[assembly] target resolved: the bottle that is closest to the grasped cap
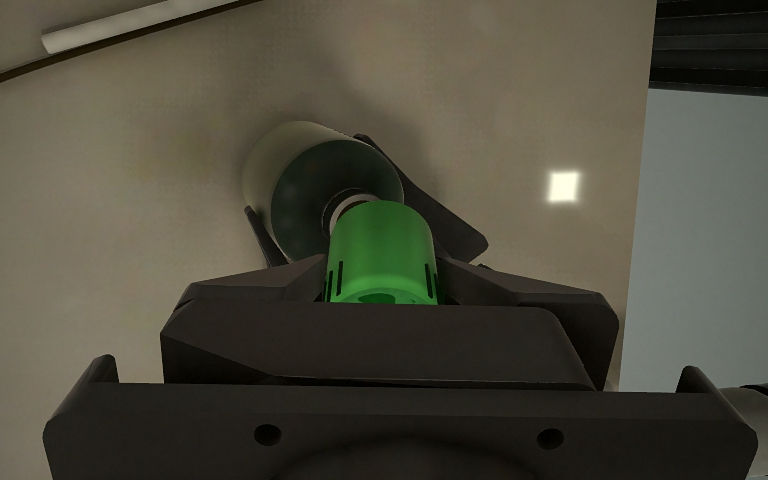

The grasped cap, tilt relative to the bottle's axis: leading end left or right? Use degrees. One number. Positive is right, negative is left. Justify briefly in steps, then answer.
Leading end at [381, 243]
30 mm back along its center line: [382, 298]
If it were straight, that would be at [417, 271]
The difference has a component of 31.1 px left
At about 2.94 px/mm, that's 31.1 / 2.94 = 10.6 mm
Its back end leans asin(10.6 / 30) = 21° that way, so its leading end points right
So: +21
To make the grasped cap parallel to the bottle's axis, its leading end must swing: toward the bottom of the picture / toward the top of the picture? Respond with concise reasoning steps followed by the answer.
Leading end at [381, 243]
30 mm back along its center line: [382, 298]
If it were straight, that would be at [417, 271]
The difference has a component of 25.9 px toward the bottom of the picture
At about 2.95 px/mm, that's 25.9 / 2.95 = 8.8 mm
Its back end leans asin(8.8 / 30) = 17° that way, so its leading end points toward the top of the picture
So: Down
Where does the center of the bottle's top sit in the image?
[361, 226]
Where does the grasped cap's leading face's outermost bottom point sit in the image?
[381, 283]
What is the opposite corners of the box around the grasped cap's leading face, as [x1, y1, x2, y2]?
[330, 199, 432, 282]
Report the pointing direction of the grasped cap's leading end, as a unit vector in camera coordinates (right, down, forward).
[-0.01, -0.57, 0.82]
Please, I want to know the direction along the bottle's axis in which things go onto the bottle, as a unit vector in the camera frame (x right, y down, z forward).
[-0.38, -0.29, 0.88]
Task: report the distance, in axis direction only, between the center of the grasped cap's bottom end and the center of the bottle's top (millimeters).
20.1
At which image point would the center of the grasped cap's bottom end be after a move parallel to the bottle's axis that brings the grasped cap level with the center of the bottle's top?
[362, 228]
